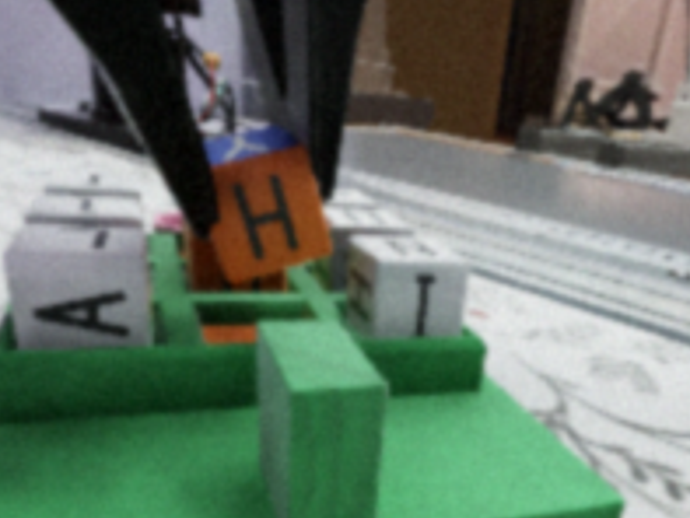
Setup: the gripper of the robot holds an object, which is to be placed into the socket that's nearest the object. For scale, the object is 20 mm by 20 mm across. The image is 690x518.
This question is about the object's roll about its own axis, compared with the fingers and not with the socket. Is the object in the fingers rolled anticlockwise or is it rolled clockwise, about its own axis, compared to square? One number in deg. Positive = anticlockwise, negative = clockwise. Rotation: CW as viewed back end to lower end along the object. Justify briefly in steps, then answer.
Across its lower end, its midline runs from (223, 265) to (323, 238)
Square in the fingers, that would run from (224, 268) to (321, 236)
So it's rolled about 8° clockwise
Final answer: -8
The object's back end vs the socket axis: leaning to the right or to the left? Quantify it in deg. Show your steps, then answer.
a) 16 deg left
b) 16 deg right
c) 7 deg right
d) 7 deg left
Lower end at (274, 252)
20 mm back along its center line: (241, 145)
If it were straight, that would be at (273, 140)
The difference has a component of 32.9 px to the left
At about 5.87 px/mm, that's 32.9 / 5.87 = 5.6 mm
Its back end leans asin(5.6 / 20) = 16° that way, so its lower end points to the right
Final answer: a
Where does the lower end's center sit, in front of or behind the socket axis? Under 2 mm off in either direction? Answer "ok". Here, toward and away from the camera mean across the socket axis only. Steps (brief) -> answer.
Lower end at (274, 252), socket at (259, 319)
Gap along the axis ≈ 12.7 mm
Pushed straight in, it lands at (274, 314)
Its miss has a component of 5.8 px away from the viewer
Scale that way ≈ 1.64 px/mm
Offset = 5.8 / 1.64 = 3.5 mm
Final answer: Behind
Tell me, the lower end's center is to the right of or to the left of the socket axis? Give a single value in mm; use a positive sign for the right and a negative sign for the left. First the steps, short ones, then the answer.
Lower end at (274, 252), socket at (259, 319)
Gap along the axis ≈ 12.7 mm
Pushed straight in, it lands at (274, 314)
Its miss has a component of 14.4 px to the right
Scale that way ≈ 5.16 px/mm
Offset = 14.4 / 5.16 = 2.8 mm
Final answer: 2.8
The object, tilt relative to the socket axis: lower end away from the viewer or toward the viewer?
Away
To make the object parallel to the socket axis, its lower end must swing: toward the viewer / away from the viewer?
Toward
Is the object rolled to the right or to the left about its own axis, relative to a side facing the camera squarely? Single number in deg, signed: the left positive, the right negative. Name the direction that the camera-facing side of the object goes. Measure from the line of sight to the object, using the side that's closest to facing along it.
-3
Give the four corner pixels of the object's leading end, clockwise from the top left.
(217, 247), (313, 222), (335, 256), (228, 286)
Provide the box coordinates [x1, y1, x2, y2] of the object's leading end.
[217, 222, 335, 286]
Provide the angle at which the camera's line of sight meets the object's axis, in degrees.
69 deg
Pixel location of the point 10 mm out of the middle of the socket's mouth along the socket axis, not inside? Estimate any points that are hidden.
(259, 269)
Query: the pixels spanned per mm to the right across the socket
5.2
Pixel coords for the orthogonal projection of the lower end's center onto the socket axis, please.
(259, 255)
